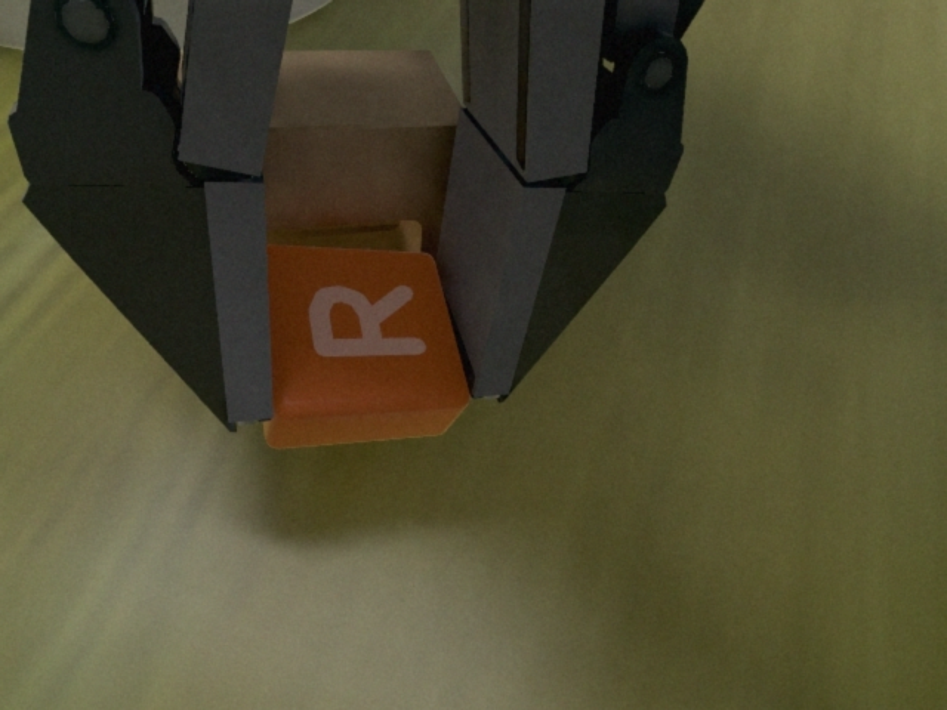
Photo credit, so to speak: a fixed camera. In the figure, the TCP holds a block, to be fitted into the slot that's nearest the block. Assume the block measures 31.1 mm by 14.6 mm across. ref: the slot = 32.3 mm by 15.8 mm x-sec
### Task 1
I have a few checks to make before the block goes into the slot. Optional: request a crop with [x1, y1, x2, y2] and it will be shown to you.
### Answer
[110, 80, 490, 460]
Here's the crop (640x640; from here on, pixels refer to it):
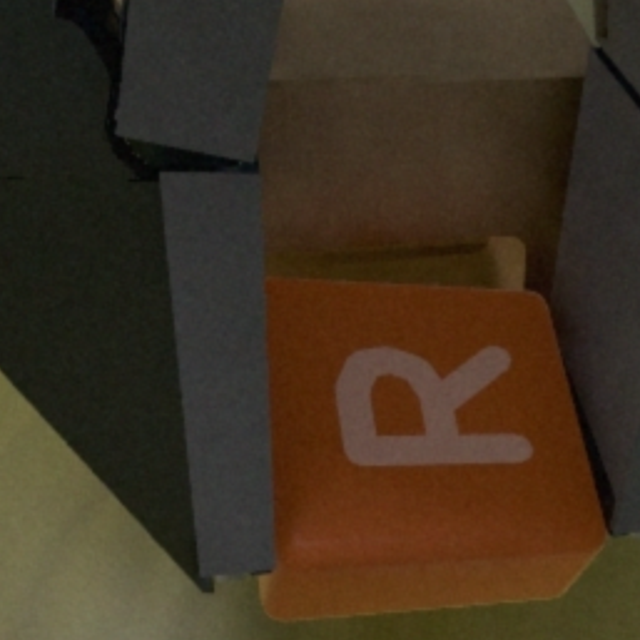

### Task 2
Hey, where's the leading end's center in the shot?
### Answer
[391, 318]

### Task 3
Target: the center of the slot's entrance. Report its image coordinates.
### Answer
[383, 303]

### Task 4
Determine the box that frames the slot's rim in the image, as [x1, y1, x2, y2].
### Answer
[222, 234, 526, 372]

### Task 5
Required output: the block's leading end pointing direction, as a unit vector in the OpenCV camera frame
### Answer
[-0.24, -0.87, 0.44]

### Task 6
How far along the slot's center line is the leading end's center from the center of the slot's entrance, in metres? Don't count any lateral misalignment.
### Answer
0.007 m

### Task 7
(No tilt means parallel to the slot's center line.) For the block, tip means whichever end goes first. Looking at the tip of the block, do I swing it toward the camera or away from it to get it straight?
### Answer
Away

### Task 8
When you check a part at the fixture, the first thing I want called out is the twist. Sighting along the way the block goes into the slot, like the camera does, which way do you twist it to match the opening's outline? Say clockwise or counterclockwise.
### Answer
counterclockwise

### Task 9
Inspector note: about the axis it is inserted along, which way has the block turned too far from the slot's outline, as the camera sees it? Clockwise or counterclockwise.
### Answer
clockwise

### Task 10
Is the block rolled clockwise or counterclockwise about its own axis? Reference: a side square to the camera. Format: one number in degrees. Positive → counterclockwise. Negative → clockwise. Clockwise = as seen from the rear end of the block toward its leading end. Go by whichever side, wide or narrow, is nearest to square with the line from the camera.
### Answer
-19

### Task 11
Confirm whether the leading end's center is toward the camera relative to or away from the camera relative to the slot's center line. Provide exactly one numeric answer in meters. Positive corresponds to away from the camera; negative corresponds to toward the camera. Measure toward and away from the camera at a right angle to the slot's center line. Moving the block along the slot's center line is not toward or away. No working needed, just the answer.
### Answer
-0.003

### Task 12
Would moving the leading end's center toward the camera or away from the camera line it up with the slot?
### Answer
Away

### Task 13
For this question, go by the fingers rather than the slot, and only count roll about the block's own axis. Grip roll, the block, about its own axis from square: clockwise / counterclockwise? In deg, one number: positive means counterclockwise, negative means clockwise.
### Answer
-7
